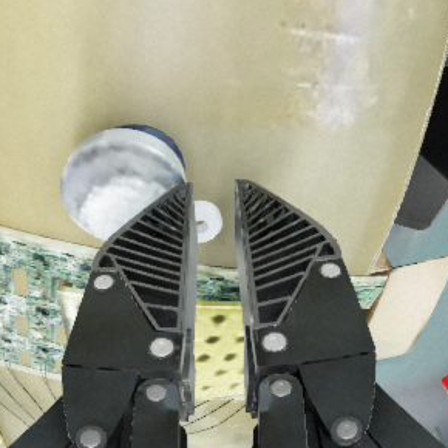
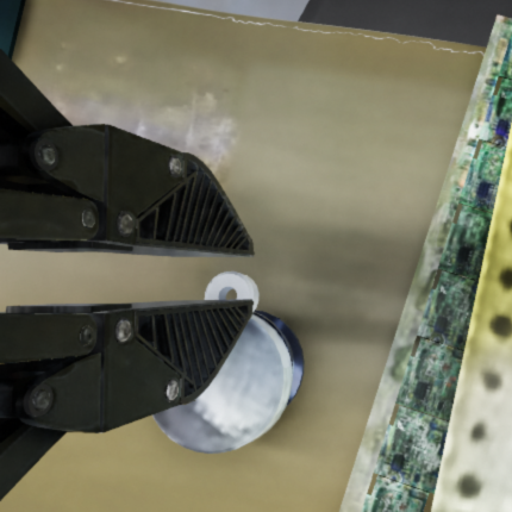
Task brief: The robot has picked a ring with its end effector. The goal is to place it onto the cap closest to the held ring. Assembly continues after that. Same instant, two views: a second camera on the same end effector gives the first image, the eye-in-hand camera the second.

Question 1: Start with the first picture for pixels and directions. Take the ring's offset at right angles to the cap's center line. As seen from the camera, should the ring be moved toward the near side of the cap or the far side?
near

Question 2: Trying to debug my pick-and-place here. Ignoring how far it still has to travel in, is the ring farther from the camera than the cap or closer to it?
Farther

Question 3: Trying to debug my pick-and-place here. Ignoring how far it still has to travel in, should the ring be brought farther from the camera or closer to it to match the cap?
Closer

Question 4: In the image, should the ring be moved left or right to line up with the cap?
Left

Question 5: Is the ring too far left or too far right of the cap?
right
